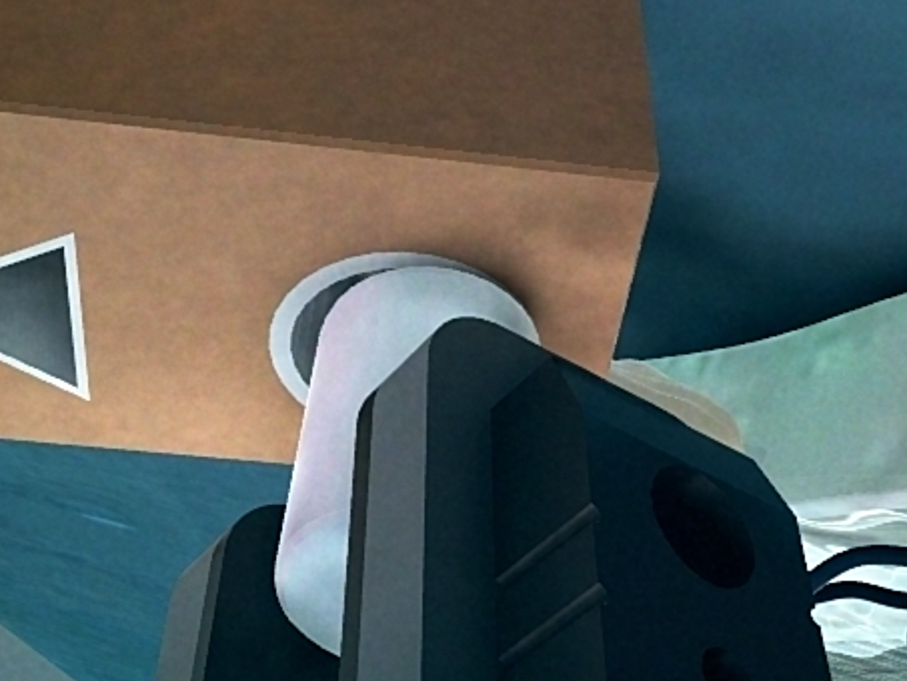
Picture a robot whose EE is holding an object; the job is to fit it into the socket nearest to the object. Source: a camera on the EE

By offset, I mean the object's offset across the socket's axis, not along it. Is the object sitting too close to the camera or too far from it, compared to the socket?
Too close
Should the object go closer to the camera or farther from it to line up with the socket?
Farther
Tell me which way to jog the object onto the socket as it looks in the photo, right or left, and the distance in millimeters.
Left, 1.7 millimeters
